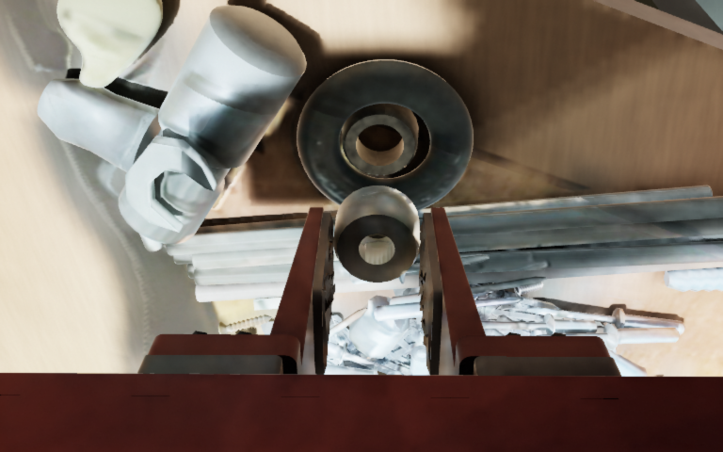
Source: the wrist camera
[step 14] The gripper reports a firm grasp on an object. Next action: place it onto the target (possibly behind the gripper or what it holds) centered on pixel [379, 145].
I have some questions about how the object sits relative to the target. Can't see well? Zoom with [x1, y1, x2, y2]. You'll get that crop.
[270, 80, 510, 320]
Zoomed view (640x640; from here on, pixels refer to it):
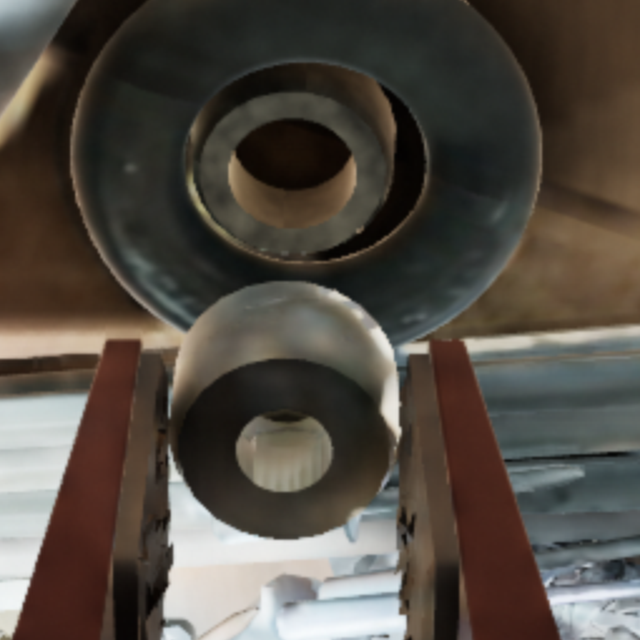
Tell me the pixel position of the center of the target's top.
[292, 174]
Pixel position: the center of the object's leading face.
[285, 380]
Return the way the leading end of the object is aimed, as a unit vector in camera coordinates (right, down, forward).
[0.03, -0.49, 0.87]
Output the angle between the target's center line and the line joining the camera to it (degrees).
31°
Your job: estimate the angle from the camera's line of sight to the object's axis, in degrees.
29°
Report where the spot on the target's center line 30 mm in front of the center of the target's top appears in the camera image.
[287, 332]
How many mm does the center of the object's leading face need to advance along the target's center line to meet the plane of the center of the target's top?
26 mm
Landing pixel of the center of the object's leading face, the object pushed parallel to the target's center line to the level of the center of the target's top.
[289, 244]
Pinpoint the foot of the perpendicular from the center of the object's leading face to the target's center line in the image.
[288, 307]
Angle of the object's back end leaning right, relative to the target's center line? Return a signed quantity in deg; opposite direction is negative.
0
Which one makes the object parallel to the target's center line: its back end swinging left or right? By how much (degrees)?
0°
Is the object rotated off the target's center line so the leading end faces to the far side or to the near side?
far side
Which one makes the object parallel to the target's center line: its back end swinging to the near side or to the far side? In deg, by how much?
far side, 7°
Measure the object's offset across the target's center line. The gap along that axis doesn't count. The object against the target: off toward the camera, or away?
away
